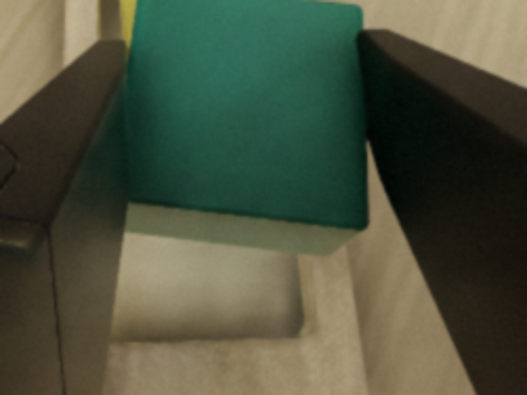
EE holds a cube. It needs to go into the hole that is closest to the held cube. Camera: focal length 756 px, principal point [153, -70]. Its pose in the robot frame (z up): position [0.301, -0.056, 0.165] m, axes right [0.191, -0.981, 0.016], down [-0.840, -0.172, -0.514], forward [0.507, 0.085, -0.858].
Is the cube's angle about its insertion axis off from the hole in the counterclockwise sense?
No.

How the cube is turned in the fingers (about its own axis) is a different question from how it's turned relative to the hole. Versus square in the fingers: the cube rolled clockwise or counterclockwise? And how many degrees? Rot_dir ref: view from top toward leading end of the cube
Clockwise, 9°

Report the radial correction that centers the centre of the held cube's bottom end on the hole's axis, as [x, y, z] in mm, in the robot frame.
[-8.7, 1.6, 0.0]

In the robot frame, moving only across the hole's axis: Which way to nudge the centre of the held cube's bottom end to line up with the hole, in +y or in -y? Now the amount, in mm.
+y, 2 mm

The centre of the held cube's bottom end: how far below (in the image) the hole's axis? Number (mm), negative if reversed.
-8

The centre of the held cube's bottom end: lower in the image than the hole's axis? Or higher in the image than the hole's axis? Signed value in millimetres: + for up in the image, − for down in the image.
8

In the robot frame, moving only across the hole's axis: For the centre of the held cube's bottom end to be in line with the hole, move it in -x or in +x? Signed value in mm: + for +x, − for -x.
-9

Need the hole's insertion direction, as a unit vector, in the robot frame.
[0.00, 0.00, -1.00]

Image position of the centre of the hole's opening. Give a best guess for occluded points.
[201, 223]

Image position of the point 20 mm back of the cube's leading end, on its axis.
[241, 104]

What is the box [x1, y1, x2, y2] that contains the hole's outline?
[94, 118, 320, 345]

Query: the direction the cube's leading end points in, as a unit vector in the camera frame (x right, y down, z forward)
[0.00, 0.52, 0.86]

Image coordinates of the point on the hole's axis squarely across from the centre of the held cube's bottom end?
[212, 194]

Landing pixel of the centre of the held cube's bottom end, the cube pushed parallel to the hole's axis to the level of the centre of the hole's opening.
[216, 178]
